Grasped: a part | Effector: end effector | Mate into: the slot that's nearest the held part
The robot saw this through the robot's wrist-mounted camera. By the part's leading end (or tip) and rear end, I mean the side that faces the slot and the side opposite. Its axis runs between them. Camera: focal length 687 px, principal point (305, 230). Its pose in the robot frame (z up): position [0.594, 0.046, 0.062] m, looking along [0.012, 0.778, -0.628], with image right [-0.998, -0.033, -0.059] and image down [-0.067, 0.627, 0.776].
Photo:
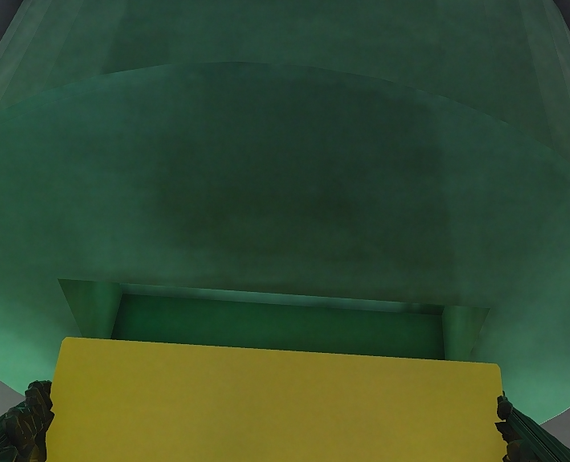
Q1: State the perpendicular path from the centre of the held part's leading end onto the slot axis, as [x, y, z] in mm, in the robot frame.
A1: [1.6, -0.9, 0.0]
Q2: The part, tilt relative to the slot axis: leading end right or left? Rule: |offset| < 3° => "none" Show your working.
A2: Leading end at (280, 381)
10 mm back along its center line: (276, 449)
If it were straight, that would be at (275, 446)
The difference has a component of 1.6 px right
At about 7.05 px/mm, that's 1.6 / 7.05 = 0.2 mm
Its rear end leans asin(0.2 / 10) = 1° that way, so its leading end points left
Answer: none
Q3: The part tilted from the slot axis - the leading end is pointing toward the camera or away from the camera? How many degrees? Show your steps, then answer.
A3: If it were straight, the part would be seen about 64° from end-on
It's seen about 71° from end-on
Its rear end leans 71 - 64 = 7° away from the camera, so its leading end points toward the camera
Answer: Toward, 7°
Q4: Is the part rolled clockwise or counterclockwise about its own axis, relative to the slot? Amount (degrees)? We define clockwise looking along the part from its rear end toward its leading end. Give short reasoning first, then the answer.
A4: Across its leading end, its midline runs from (87, 369) to (472, 393)
Matched to the slot, that would run from (88, 371) to (473, 391)
So it's rolled about 1° clockwise
Answer: Clockwise, 1°
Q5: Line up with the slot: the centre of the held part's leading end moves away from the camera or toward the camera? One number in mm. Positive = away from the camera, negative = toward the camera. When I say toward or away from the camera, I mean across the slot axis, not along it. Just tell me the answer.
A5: -0.8
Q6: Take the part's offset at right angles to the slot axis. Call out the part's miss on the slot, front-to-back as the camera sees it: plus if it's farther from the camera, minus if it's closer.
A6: +0.8 mm
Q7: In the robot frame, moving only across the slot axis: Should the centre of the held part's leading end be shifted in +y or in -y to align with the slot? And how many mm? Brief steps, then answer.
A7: Move right ≈ -1.6 mm, along [-1.00, 0.04, 0.00]
Move away from the camera ≈ -0.8 mm, along [0.04, 1.00, 0.00]
y: -1.6 × 0.04 + -0.8 × 1.0 = -0.9 mm
Answer: -y, 0.9 mm
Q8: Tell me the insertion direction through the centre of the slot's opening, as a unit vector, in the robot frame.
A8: [0.00, 0.00, -1.00]
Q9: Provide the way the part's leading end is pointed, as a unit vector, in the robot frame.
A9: [0.02, -0.14, -0.99]
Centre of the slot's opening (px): (273, 346)
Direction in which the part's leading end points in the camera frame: [0.05, -0.86, 0.52]
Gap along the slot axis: 5.4 mm
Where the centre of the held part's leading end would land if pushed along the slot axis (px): (283, 350)
